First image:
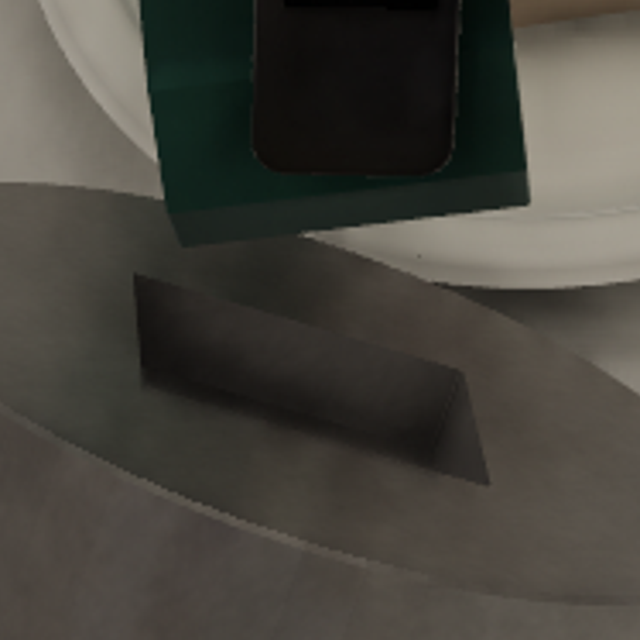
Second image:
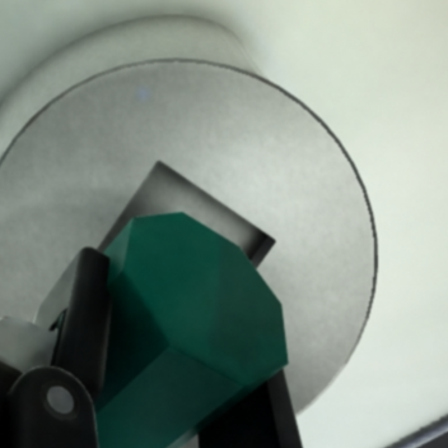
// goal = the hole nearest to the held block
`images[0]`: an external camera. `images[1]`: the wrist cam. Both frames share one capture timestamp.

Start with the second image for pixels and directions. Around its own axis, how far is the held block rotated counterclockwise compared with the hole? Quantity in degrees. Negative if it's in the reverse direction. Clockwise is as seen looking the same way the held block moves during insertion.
-1

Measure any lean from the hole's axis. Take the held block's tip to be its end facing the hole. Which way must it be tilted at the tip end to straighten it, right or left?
left

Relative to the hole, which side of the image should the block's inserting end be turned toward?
Left

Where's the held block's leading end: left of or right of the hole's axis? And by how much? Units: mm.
3.6 mm left

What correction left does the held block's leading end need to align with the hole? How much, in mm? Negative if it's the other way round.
-3.6

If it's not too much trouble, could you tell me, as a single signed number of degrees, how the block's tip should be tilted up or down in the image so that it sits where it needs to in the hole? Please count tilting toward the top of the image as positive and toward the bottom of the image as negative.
-28°

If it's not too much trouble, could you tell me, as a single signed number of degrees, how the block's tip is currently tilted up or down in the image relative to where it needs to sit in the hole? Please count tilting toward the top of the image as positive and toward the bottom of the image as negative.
+28°
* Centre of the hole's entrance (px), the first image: [307, 377]
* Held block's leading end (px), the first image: [353, 192]
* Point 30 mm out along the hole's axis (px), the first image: [392, 141]
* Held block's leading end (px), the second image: [160, 281]
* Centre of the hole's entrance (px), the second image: [173, 262]
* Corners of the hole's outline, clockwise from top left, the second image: [158, 159], [276, 240], [188, 363], [72, 284]
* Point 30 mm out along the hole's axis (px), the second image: [176, 292]
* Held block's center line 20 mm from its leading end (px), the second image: [152, 346]
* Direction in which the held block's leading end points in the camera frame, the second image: [0.11, -0.55, 0.83]
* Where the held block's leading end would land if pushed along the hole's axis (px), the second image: [160, 261]
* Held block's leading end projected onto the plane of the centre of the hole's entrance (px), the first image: [292, 363]

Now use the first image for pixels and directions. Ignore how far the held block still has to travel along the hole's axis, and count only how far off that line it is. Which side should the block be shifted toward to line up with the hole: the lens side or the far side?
the lens side

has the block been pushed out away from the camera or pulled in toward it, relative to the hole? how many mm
pushed out away from the camera, 2.9 mm
